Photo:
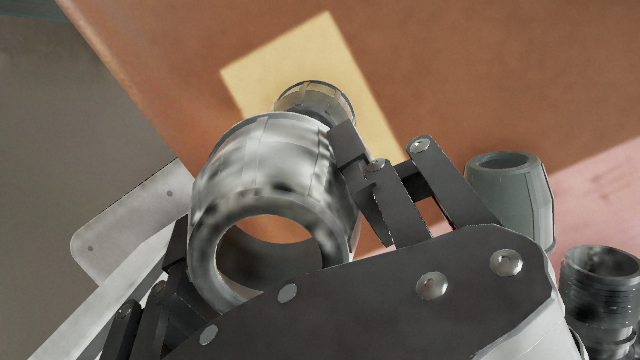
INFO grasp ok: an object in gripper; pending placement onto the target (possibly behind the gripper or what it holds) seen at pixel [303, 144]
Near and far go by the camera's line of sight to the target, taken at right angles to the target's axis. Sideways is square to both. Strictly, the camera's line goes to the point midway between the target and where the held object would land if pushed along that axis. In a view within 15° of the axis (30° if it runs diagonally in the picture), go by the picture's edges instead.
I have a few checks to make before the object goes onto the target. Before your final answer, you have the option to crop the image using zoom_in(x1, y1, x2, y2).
zoom_in(110, 40, 430, 360)
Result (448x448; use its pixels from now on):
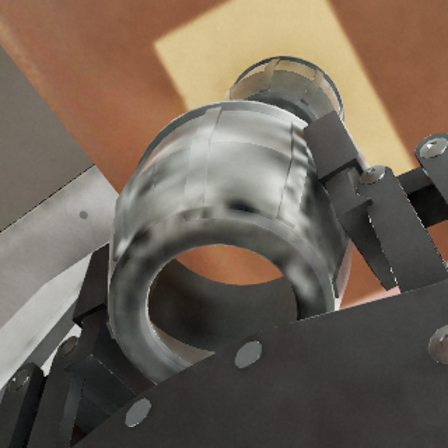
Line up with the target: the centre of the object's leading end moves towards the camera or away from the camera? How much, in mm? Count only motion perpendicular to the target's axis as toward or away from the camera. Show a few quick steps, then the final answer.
Leading end at [240, 204], target at [270, 145]
Gap along the axis ≈ 68.7 mm
Pushed straight on, it lands at [276, 130]
Its miss has a component of 16.0 px towards the camera
Scale that way ≈ 2.97 px/mm
Offset = 16.0 / 2.97 = 5.4 mm
So: Away, 5.4 mm
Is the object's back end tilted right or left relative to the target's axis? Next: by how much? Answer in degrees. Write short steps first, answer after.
Leading end at [240, 204]
30 mm back along its center line: [229, 268]
If it were straight, that would be at [211, 264]
The difference has a component of 17.6 px right
At about 5.74 px/mm, that's 17.6 / 5.74 = 3.1 mm
Its back end leans asin(3.1 / 30) = 6° that way, so its leading end points left
So: Right, 6°
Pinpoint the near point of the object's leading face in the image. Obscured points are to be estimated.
[285, 109]
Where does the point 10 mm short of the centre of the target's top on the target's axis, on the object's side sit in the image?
[266, 154]
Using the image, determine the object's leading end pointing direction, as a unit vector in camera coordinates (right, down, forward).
[-0.02, -0.36, 0.93]
